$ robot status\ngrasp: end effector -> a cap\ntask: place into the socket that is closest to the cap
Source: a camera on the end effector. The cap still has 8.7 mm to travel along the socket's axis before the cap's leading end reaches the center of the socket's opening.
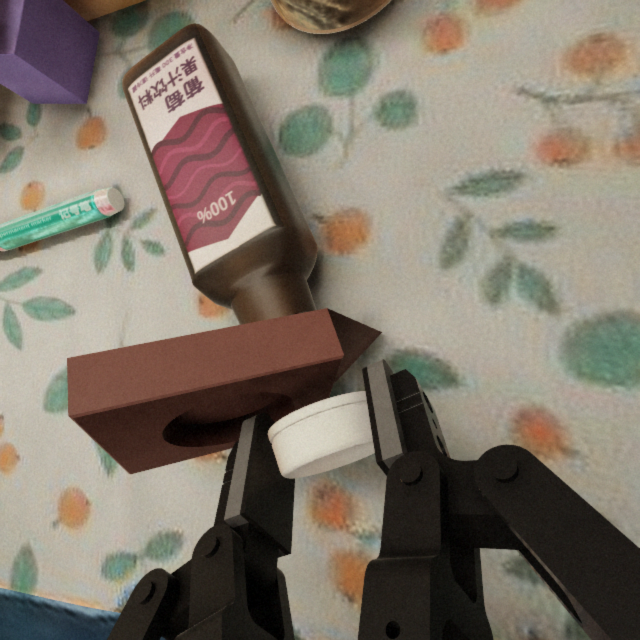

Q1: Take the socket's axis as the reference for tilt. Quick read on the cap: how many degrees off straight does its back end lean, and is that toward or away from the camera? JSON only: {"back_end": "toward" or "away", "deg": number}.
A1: {"back_end": "away", "deg": 4}

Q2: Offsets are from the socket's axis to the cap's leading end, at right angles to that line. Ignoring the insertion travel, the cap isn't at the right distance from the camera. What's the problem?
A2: It's too close to the camera.

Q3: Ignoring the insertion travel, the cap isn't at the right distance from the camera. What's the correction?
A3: Move it farther from the camera.

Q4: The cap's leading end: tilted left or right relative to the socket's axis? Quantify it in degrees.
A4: Left, 1 deg
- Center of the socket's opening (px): (231,421)
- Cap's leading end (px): (325,414)
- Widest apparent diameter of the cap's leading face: 121 px
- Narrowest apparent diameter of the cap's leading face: 28 px
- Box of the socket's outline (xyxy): [162, 392, 294, 446]
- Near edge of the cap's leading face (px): (327,397)
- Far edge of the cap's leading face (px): (323,428)
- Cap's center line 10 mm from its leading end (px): (335,445)
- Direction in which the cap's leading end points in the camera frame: [-0.30, -0.86, 0.42]
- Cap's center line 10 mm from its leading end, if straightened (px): (335,445)
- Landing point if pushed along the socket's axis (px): (317,389)
